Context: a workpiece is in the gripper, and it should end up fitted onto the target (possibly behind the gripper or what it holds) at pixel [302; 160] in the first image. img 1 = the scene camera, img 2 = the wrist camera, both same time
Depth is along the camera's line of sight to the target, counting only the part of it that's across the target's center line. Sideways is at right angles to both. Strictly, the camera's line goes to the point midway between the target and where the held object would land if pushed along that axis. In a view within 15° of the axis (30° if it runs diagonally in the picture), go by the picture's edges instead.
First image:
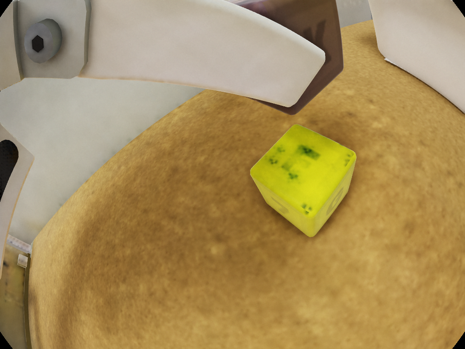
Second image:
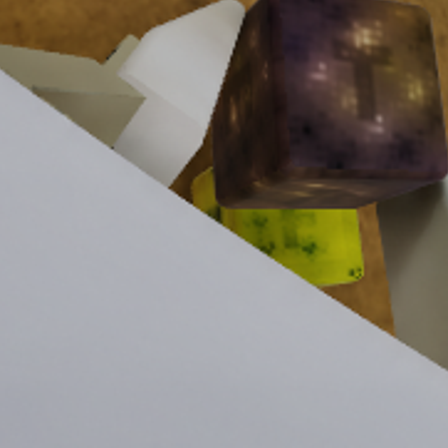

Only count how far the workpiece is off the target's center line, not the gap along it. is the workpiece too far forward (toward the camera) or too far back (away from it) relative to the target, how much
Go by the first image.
too far back, 22.5 mm
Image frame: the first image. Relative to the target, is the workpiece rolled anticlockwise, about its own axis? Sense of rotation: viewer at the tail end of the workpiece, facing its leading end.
No
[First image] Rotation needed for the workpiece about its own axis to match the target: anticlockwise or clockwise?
Anticlockwise
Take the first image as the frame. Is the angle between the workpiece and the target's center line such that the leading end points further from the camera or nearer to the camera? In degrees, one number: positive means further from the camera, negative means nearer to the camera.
0
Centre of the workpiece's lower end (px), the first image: [286, 80]
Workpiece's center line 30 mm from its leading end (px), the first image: [265, 11]
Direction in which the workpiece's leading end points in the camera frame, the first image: [0.37, 0.52, 0.77]
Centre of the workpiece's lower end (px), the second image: [283, 130]
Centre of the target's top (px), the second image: [302, 216]
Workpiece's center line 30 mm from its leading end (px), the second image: [350, 90]
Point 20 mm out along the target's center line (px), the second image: [338, 203]
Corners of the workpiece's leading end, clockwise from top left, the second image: [206, 49], [345, 63], [358, 209], [212, 209]
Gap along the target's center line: 26.0 mm
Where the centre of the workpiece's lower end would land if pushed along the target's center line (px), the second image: [241, 157]
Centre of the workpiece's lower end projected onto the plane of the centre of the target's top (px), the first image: [296, 124]
